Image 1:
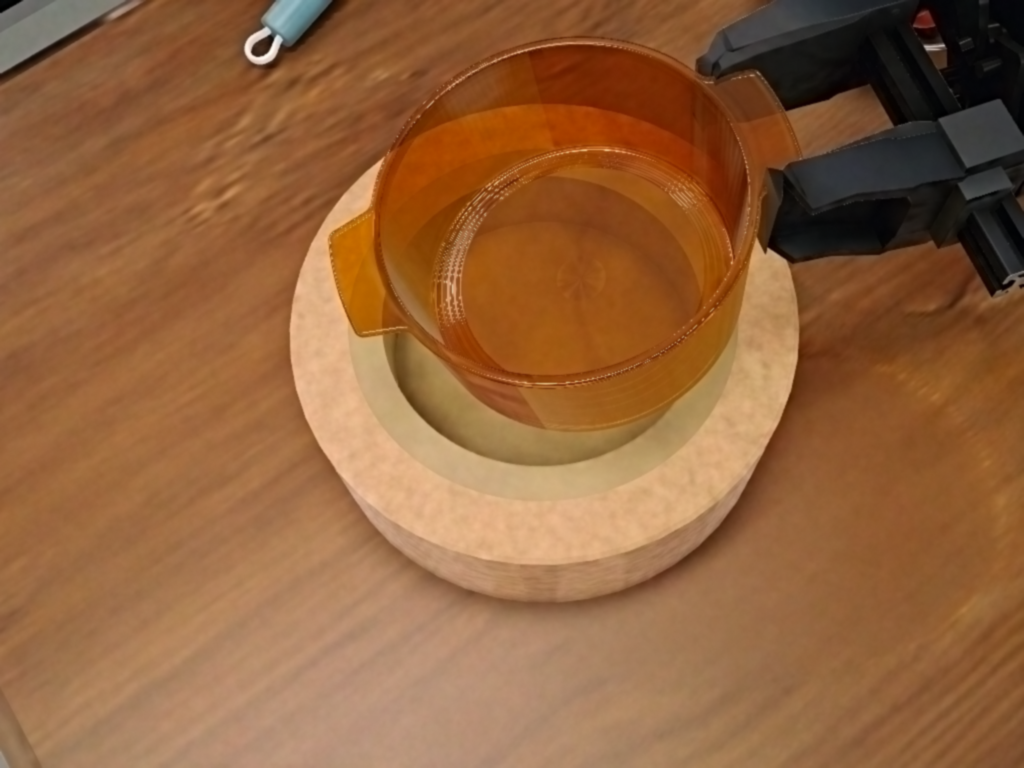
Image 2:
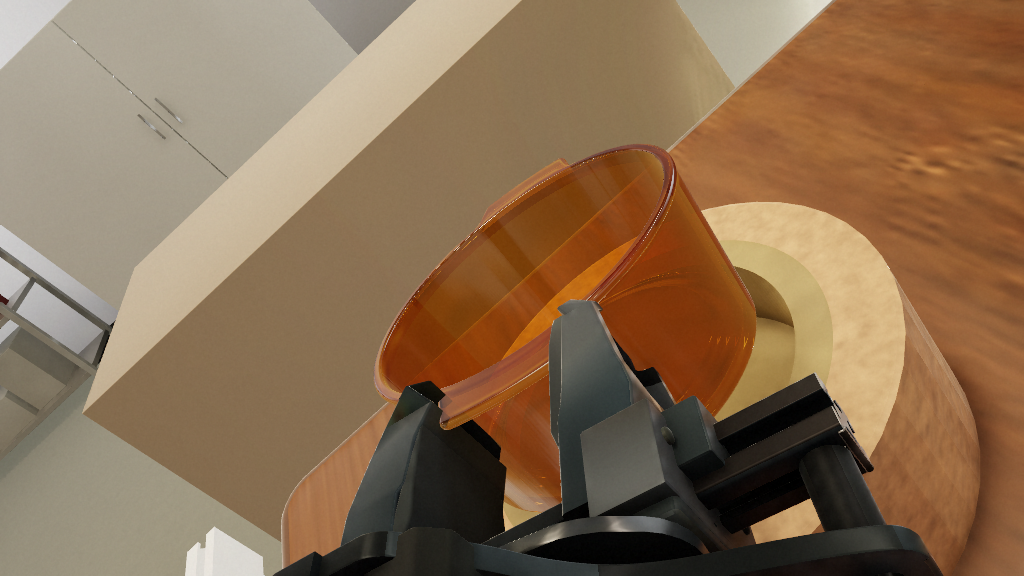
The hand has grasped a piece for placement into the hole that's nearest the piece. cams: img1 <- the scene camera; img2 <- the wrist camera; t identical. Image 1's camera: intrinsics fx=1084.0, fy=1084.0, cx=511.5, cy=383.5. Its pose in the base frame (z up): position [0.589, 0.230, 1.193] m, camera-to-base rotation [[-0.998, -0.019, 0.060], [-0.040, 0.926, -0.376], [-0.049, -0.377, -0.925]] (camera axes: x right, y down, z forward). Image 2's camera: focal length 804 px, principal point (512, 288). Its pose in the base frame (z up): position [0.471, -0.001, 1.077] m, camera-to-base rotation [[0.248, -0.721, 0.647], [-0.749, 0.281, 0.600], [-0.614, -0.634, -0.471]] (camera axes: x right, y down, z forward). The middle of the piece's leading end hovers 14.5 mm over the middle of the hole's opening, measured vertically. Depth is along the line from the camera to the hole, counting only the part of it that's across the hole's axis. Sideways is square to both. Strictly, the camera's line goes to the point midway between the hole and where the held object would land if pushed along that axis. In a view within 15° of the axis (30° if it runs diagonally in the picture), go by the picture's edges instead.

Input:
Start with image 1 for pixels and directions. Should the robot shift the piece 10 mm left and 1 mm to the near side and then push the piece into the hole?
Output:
Not yet. Swing the piece's tail end 7.9° right, pivoting on its bottom. Then make that move, and guide it straight in.
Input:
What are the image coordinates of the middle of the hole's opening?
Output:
(541, 313)
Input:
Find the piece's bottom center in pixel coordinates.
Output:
(582, 282)
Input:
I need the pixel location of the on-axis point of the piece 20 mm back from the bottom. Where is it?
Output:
(571, 244)
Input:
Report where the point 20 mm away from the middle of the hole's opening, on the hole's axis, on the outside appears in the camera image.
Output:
(539, 276)
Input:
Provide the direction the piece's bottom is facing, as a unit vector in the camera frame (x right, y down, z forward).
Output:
[0.19, 0.34, 0.92]
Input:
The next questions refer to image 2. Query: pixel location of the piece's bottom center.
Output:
(612, 382)
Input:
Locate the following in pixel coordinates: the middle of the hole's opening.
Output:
(644, 383)
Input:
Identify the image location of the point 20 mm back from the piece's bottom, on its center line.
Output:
(565, 325)
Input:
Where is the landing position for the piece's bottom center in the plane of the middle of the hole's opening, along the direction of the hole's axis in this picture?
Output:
(643, 414)
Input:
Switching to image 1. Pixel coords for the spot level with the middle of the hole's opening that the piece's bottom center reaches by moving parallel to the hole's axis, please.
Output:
(581, 308)
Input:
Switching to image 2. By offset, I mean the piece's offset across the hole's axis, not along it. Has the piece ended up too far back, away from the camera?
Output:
No
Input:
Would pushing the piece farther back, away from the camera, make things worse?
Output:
No
